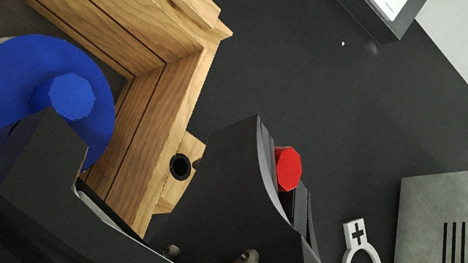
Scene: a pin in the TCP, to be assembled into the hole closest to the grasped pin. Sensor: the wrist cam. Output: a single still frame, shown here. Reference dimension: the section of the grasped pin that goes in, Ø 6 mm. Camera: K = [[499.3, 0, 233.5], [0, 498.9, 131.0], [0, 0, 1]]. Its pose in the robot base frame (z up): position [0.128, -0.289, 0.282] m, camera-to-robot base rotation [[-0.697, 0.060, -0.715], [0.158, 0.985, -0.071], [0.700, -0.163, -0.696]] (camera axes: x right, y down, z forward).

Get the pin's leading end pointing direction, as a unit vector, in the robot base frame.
[0.04, -0.15, -0.99]
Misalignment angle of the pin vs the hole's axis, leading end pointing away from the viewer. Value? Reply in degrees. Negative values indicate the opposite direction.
-2
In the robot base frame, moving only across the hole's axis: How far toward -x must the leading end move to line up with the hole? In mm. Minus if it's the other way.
-4
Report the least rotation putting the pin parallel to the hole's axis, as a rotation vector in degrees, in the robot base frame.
[9, 2, 0]
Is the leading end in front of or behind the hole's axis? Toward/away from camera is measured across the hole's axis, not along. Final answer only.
Behind
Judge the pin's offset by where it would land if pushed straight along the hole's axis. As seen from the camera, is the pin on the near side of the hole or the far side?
far
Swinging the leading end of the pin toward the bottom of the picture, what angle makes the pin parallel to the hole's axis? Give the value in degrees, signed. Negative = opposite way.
9
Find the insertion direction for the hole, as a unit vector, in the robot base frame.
[0.00, 0.00, -1.00]
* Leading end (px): (194, 164)
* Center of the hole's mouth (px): (180, 166)
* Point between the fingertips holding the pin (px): (262, 163)
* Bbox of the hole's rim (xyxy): [173, 157, 187, 176]
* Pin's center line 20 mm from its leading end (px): (231, 166)
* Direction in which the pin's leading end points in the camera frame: [-0.75, 0.01, 0.67]
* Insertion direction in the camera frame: [-0.70, 0.16, 0.70]
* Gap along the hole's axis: 3 mm
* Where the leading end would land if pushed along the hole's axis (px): (188, 165)
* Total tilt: 9 deg
